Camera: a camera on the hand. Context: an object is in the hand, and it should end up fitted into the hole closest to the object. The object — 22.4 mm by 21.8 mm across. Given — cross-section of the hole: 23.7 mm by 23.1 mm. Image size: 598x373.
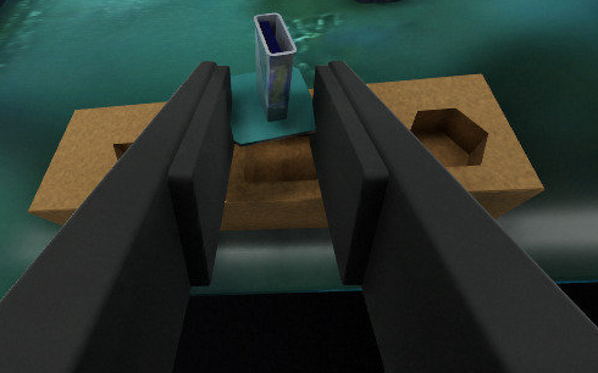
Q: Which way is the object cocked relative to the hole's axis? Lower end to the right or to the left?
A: Left

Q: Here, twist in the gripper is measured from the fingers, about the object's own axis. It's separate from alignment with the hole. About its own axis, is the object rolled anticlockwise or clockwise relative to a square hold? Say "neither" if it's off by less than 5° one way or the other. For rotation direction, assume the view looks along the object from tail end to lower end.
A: Anticlockwise

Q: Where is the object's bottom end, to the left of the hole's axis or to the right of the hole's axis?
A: Left

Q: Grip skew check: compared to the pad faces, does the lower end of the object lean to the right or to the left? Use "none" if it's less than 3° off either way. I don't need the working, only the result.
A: none

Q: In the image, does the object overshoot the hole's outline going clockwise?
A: No.

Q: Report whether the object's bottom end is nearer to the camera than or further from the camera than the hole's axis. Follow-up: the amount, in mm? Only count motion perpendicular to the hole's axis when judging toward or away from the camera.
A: Nearer, 0.1 mm

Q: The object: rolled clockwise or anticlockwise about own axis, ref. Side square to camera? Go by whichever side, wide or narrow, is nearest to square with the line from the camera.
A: Anticlockwise
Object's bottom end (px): (269, 107)
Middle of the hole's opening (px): (280, 147)
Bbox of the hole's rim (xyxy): [243, 114, 320, 183]
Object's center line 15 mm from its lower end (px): (271, 63)
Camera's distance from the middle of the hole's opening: 9.5 cm
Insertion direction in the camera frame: [0.14, 0.56, 0.82]
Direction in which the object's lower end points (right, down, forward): [-0.02, 0.61, 0.79]
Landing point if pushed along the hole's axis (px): (279, 147)
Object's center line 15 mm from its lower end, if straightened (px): (259, 66)
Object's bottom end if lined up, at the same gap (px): (271, 106)
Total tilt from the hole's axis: 10°
